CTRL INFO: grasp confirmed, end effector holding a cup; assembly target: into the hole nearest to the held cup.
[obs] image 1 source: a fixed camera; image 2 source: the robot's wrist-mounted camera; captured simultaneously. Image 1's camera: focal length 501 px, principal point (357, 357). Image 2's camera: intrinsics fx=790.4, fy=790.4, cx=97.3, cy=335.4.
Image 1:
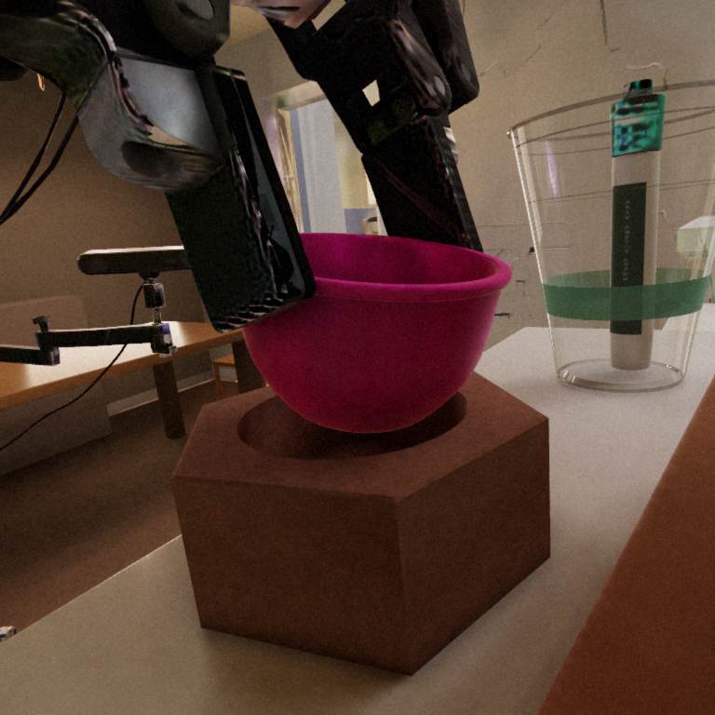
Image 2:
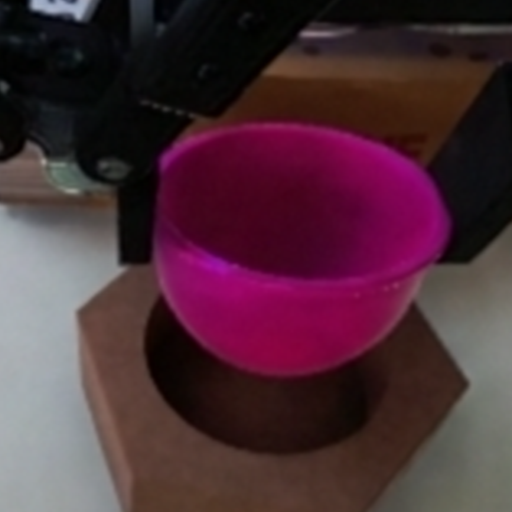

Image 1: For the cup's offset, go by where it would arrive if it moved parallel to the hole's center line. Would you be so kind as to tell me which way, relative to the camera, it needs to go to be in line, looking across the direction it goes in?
Away from the camera

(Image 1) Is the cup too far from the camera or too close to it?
Too close to the camera, by 2.8 mm.

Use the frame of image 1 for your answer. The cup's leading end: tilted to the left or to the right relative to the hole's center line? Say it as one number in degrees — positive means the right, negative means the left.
-9

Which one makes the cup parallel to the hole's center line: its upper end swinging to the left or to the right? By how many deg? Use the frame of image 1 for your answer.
9° left

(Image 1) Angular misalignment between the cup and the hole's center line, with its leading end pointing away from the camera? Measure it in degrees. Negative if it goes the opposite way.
+8

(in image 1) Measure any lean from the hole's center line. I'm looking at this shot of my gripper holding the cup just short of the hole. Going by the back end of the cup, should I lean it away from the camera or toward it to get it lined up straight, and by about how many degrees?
Away from the camera, 8°

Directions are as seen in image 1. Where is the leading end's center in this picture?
(358, 398)

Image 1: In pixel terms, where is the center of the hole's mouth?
(352, 409)

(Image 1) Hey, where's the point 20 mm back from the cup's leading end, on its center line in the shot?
(364, 318)

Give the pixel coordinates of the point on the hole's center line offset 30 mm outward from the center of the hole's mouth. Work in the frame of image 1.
(338, 287)

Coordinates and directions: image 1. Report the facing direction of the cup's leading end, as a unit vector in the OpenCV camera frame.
[-0.07, 0.93, 0.37]

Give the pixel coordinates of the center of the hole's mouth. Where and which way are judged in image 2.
(265, 345)

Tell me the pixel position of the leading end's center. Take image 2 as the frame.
(270, 324)

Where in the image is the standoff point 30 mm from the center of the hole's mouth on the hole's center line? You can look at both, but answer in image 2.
(288, 259)

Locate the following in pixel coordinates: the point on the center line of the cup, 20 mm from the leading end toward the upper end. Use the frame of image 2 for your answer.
(283, 253)

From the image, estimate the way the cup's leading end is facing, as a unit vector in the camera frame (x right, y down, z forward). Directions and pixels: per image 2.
[0.01, 0.74, 0.67]

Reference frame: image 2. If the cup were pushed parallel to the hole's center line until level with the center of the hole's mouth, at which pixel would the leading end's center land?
(268, 333)

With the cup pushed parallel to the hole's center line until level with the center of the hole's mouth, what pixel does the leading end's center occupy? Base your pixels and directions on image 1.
(360, 412)

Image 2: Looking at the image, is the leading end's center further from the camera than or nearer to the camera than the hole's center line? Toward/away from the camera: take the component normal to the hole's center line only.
further
